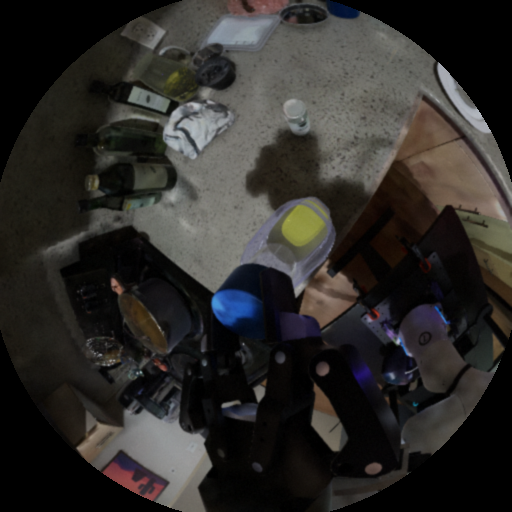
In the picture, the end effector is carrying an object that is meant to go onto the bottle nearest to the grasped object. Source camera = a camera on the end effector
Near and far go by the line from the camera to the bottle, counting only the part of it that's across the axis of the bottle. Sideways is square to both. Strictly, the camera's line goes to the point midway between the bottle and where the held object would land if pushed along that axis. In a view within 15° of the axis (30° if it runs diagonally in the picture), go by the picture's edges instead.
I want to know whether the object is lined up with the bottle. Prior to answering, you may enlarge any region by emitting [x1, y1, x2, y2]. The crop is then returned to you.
[220, 240, 320, 340]
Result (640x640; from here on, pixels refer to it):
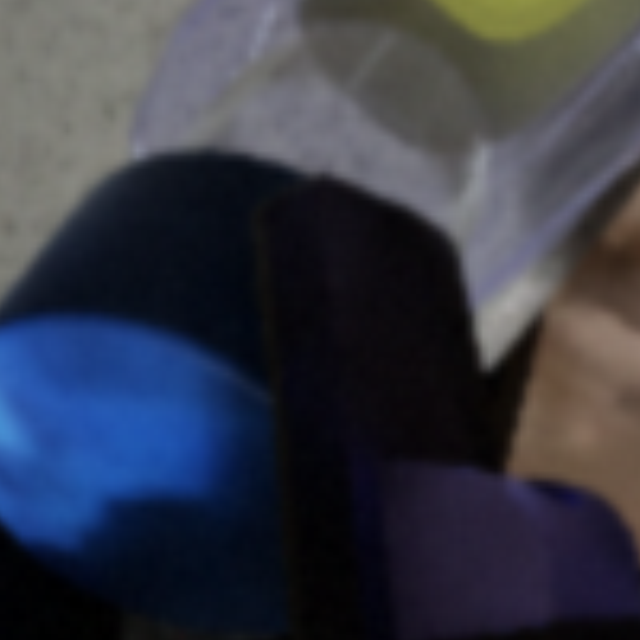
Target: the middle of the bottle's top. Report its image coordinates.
(308, 221)
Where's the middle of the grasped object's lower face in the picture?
(249, 314)
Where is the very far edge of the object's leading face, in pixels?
(174, 417)
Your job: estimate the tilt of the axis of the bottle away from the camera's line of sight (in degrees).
29.8 deg
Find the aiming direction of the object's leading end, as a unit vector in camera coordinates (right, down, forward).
[0.35, -0.49, 0.80]
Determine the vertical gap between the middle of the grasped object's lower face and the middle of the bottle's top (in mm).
19.0 mm
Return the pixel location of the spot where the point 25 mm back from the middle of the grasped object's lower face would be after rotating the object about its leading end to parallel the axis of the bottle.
(154, 450)
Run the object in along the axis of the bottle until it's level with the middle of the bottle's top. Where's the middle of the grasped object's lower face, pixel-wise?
(301, 237)
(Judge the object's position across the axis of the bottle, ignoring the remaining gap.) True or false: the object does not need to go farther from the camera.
True
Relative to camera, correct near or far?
Near
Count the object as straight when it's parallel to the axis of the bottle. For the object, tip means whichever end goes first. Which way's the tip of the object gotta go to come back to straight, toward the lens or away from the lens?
Away
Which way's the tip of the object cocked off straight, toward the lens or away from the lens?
Toward
